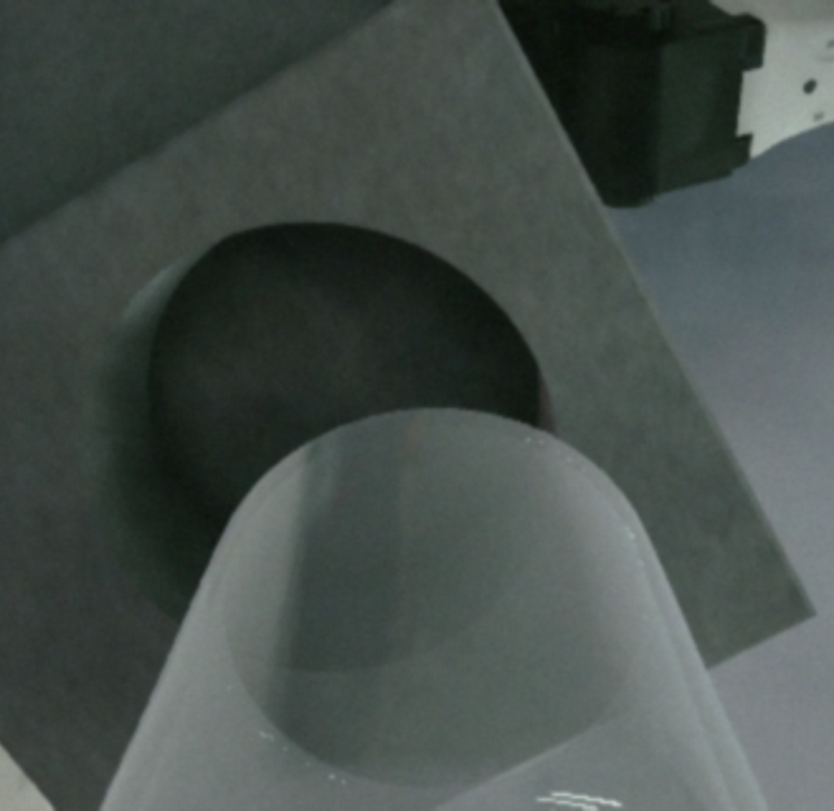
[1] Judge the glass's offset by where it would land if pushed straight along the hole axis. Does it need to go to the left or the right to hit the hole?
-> left
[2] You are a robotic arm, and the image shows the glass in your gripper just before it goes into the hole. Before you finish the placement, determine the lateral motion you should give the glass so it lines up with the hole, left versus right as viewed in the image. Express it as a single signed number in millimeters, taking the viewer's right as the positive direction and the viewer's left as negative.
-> -21.6 mm
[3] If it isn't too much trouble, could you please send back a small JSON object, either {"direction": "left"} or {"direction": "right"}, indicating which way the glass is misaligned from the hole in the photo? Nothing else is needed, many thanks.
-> {"direction": "right"}
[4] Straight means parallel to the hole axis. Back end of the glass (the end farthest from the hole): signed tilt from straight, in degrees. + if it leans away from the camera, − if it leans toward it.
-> 3.6°
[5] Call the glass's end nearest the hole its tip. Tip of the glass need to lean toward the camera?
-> No
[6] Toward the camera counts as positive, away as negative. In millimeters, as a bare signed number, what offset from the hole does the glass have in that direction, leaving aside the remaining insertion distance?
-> -17.6
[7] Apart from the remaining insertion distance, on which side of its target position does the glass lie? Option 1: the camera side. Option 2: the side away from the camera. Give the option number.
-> 2
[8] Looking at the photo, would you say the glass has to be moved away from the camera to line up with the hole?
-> No
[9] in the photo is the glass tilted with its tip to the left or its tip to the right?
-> left
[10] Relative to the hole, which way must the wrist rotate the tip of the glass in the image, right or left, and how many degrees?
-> Right, 1.7 degrees
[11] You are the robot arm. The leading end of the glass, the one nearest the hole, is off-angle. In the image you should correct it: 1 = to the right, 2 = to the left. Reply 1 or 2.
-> 1
